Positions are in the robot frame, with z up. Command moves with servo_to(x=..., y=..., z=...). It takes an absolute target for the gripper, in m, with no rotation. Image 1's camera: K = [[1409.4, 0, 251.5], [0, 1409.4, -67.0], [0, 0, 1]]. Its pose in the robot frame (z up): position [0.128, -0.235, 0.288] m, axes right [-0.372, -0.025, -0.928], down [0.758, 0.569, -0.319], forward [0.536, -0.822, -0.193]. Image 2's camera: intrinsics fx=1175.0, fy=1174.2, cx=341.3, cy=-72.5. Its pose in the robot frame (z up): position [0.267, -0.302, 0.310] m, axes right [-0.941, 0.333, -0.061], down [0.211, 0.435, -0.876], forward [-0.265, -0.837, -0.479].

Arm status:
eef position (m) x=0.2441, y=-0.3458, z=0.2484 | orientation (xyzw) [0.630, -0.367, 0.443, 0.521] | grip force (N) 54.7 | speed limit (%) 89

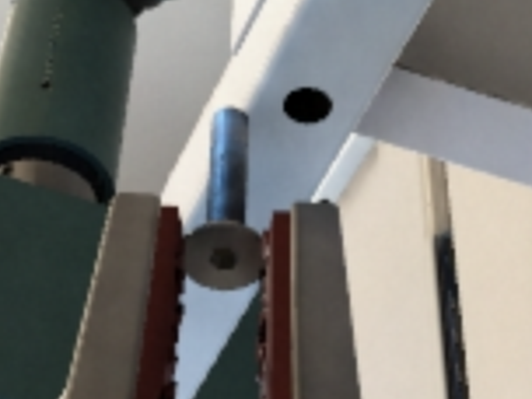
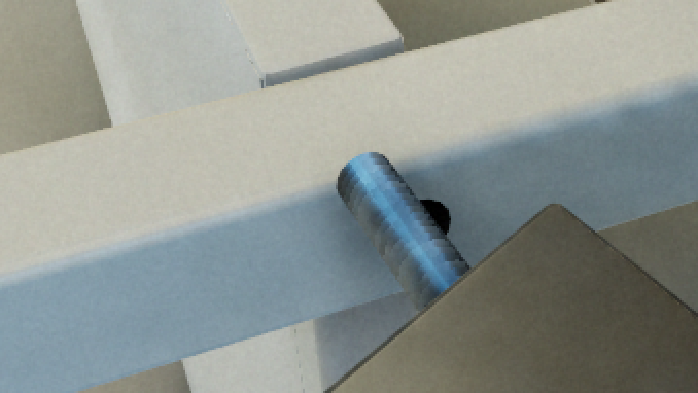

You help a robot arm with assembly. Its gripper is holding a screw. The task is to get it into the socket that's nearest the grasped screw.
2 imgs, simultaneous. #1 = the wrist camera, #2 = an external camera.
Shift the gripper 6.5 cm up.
servo_to(x=0.2441, y=-0.3458, z=0.3134)

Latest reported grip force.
54.7 N

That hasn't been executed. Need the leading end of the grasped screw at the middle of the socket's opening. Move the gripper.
servo_to(x=0.2391, y=-0.3470, z=0.2396)
